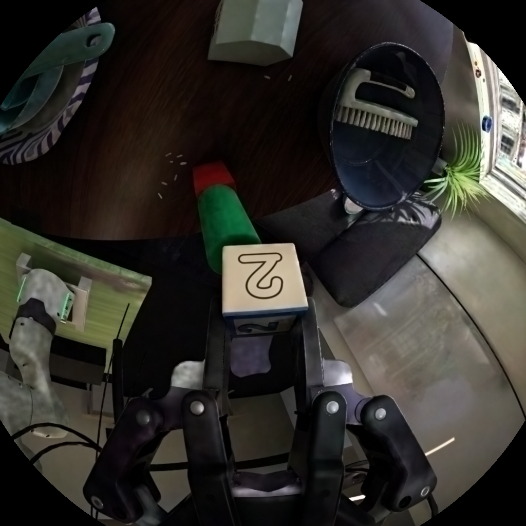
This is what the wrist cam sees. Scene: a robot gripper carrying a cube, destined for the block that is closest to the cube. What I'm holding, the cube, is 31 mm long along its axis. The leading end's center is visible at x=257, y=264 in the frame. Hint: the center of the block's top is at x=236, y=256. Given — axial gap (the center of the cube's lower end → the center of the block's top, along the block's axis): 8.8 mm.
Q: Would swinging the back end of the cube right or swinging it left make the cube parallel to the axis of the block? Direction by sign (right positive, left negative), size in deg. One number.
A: 14.9

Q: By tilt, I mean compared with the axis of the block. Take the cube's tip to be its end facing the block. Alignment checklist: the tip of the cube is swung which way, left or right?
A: right

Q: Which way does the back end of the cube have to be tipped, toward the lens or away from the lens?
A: Toward the lens

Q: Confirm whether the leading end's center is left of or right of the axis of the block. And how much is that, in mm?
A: right, 8.3 mm

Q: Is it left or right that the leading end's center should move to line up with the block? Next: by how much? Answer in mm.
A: left, 8.3 mm

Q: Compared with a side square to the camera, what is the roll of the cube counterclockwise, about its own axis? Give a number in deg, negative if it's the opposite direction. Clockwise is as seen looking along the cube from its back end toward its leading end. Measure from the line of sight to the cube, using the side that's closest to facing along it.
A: -5.0

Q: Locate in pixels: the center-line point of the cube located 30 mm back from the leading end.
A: x=264, y=324

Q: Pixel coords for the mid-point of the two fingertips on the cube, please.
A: x=262, y=306

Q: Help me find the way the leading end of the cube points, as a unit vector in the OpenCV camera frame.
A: [-0.10, -0.82, 0.57]

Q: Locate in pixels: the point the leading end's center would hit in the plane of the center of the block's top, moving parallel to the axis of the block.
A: x=252, y=252

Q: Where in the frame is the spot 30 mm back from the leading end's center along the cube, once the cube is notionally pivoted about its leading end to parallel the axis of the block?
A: x=281, y=315
